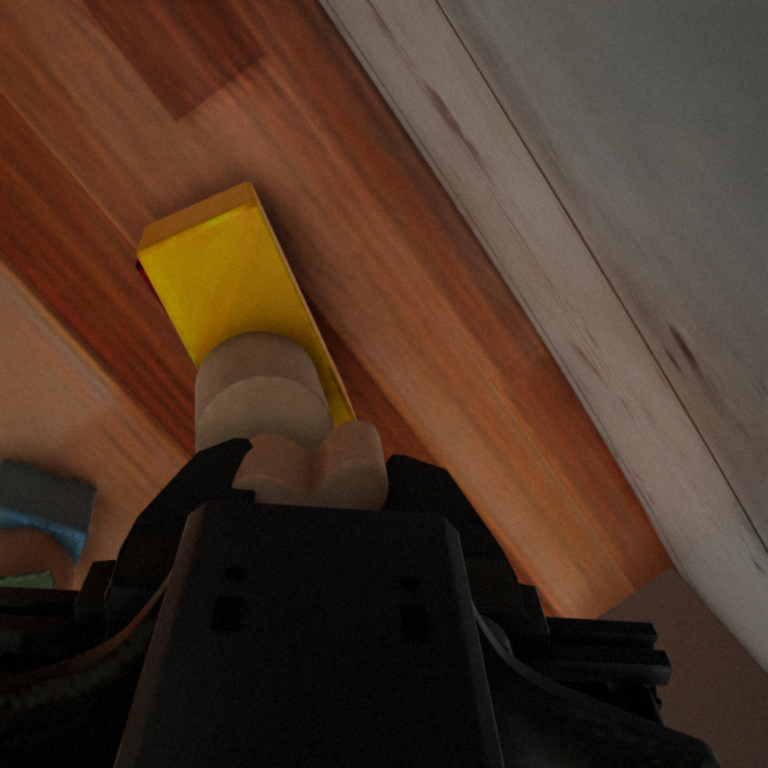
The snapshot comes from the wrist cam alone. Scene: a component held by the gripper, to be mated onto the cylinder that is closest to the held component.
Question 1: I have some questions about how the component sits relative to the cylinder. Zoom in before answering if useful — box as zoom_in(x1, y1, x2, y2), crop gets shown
zoom_in(160, 320, 540, 700)
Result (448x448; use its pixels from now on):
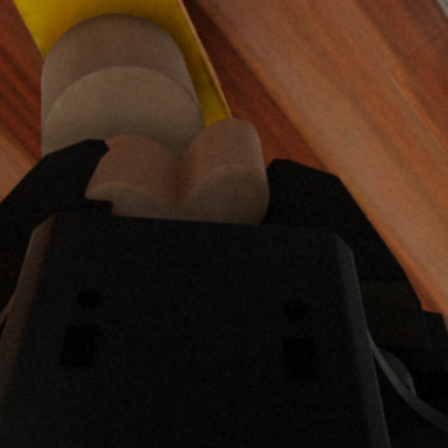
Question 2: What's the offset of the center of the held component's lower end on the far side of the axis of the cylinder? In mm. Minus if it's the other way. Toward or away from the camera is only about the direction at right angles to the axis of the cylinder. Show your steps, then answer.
Leading end at (189, 203), cylinder at (125, 143)
Gap along the axis ≈ 16.6 mm
Pushed straight on, it lands at (177, 159)
Its miss has a component of 26.9 px further from the camera
Scale that way ≈ 5.2 px/mm
Offset = 26.9 / 5.2 = 5.2 mm
Answer: 5.2
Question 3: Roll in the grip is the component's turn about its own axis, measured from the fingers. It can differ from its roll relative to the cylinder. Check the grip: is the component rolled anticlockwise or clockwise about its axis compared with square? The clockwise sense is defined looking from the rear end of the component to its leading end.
Anticlockwise
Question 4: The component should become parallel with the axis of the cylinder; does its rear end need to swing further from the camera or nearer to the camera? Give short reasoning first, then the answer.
Leading end at (189, 203)
10 mm back along its center line: (188, 224)
If it were straight, that would be at (197, 234)
The difference has a component of 10.3 px nearer to the camera
At about 5.74 px/mm, that's 10.3 / 5.74 = 1.8 mm
Its rear end leans asin(1.8 / 10) = 10° that way, so its leading end points further from the camera
Answer: Further
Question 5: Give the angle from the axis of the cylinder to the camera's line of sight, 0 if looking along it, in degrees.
25°
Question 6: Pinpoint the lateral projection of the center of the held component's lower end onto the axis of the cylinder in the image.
(132, 186)
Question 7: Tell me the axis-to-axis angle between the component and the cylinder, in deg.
12°
